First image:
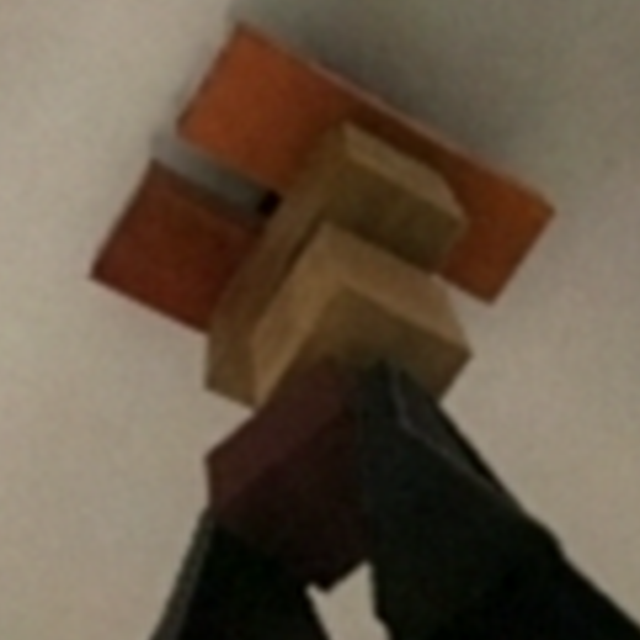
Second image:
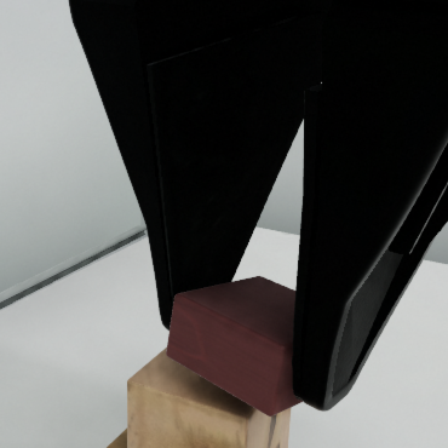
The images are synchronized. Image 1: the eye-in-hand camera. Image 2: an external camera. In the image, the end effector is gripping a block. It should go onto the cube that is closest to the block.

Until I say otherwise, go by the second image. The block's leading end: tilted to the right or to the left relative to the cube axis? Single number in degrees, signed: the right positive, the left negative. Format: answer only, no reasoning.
-7
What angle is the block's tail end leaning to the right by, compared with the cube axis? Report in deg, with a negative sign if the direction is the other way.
+7
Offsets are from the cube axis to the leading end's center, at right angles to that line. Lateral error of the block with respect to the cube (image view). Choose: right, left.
Right
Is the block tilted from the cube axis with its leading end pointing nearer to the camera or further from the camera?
Nearer
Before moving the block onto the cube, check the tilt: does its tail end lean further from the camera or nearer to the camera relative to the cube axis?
Further
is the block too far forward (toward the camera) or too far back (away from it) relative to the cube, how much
too far forward, 7.5 mm
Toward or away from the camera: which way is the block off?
Toward the camera
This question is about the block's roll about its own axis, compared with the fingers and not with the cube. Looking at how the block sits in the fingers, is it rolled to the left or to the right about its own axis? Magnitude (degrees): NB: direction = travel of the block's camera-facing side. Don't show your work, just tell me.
2° left
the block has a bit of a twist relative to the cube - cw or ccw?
cw
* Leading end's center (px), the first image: [320, 444]
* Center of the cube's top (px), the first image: [366, 384]
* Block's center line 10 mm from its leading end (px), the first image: [329, 486]
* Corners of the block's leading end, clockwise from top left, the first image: [201, 453], [327, 349], [433, 436], [313, 532]
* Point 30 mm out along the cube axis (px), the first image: [393, 492]
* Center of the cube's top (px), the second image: [213, 366]
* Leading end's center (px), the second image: [258, 368]
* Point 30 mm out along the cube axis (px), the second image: [217, 243]
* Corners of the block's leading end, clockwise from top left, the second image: [163, 356], [249, 330], [351, 380], [270, 419]
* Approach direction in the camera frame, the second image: [-0.02, 0.96, 0.29]
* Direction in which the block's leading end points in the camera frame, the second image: [-0.15, 0.96, 0.22]
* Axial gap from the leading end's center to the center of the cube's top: 4.4 mm
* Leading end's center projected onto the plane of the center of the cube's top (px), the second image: [257, 386]
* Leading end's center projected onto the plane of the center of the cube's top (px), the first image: [317, 430]
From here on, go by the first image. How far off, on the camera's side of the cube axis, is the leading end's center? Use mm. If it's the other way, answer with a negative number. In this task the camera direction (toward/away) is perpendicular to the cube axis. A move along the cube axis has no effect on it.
-7.1
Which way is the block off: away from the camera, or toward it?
away
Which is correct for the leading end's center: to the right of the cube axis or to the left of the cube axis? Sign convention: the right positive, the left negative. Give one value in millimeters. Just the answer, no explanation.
-10.1
